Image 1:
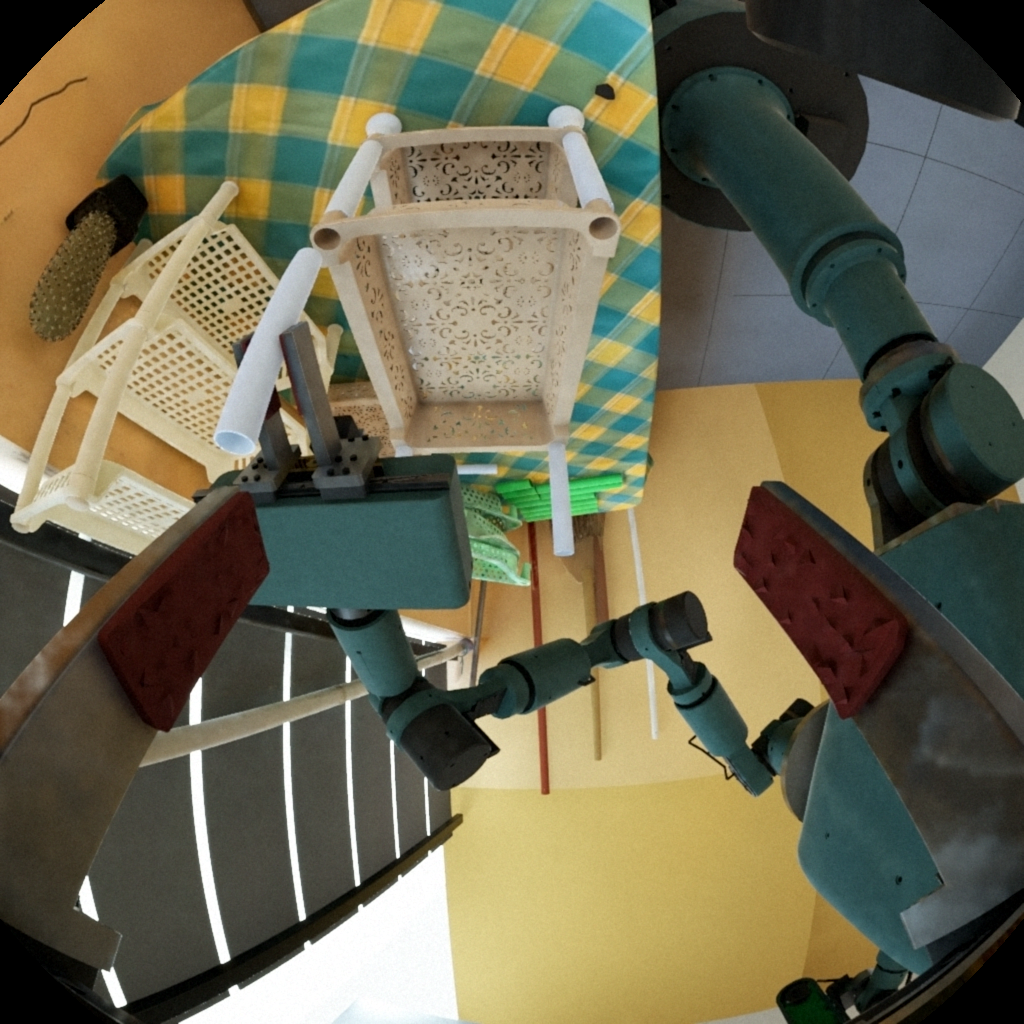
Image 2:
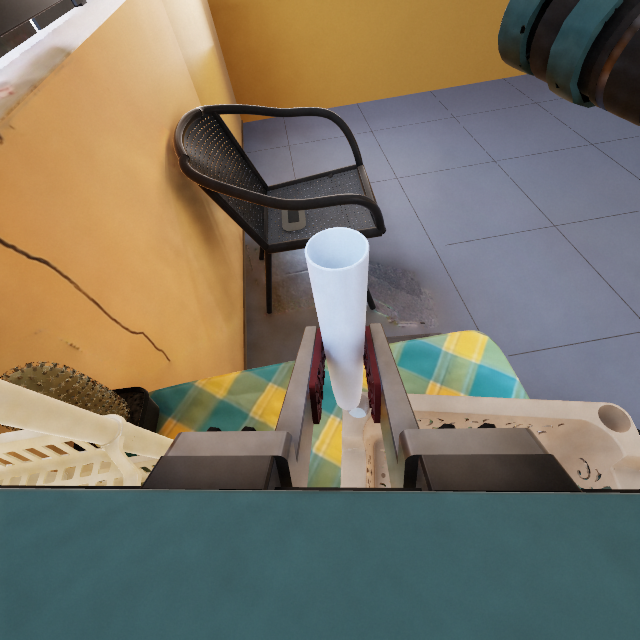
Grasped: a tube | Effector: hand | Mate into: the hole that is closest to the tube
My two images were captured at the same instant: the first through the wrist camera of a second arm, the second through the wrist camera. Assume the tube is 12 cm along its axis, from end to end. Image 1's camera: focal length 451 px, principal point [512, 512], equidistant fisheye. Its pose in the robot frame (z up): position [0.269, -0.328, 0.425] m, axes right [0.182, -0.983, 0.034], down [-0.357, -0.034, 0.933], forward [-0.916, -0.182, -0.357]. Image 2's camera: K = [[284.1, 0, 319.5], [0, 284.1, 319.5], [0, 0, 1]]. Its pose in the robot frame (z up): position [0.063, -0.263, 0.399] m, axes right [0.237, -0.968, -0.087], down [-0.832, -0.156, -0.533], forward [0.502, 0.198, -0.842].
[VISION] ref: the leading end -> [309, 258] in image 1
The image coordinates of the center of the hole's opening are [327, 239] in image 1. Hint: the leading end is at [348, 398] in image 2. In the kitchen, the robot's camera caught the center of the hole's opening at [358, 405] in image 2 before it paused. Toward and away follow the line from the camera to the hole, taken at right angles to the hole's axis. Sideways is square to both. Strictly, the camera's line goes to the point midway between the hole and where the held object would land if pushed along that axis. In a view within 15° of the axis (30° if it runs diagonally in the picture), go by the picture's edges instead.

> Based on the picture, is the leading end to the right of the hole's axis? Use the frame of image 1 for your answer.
No
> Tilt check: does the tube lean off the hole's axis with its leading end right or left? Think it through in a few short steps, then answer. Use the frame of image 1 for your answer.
Leading end at [309, 258]
50 mm back along its center line: [280, 318]
If it were straight, that would be at [284, 321]
The difference has a component of 4.7 px left
At about 1.99 px/mm, that's 4.7 / 1.99 = 2.4 mm
Its tail end leans asin(2.4 / 50) = 3° that way, so its leading end points right
Answer: Right
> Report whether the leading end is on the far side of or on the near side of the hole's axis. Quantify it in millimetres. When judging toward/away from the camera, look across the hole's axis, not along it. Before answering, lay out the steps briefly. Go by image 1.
Image 1: leading end at [309, 258], hole at [327, 239]
Image 2: leading end at [348, 398], hole at [358, 405]
Let g be the gap along the axis, d the offset away from image 1's camera, and s the offset to the right in image 1
s ≈ -5.2 mm
In image 1 it looks 13.2 mm out along the axis: 0.61 g + 0.79 d + 0.01 s = 13.2
In image 2 it looks 3.3 mm out along the axis: 0.27 g - 0.84 d - 0.48 s = 3.3
Solving: g = 16.2 mm, d = 4.3 mm
Answer: 4.3 mm to the far side
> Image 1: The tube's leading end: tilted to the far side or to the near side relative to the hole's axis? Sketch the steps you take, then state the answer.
Leading end at [309, 258]
50 mm back along its center line: [280, 318]
If it were straight, that would be at [284, 321]
The difference has a component of 1.9 px to the near side
At about 1.4 px/mm, that's 1.9 / 1.4 = 1.4 mm
Its tail end leans asin(1.4 / 50) = 2° that way, so its leading end points to the far side
Answer: Far side
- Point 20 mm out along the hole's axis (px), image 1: [318, 259]
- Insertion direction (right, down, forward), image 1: [-0.03, -0.93, 0.36]
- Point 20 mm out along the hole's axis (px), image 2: [359, 396]
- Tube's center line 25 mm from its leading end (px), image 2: [346, 382]
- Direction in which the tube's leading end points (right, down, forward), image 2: [0.11, 0.57, 0.81]
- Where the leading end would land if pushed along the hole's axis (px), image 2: [348, 405]
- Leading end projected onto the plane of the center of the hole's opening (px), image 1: [316, 241]
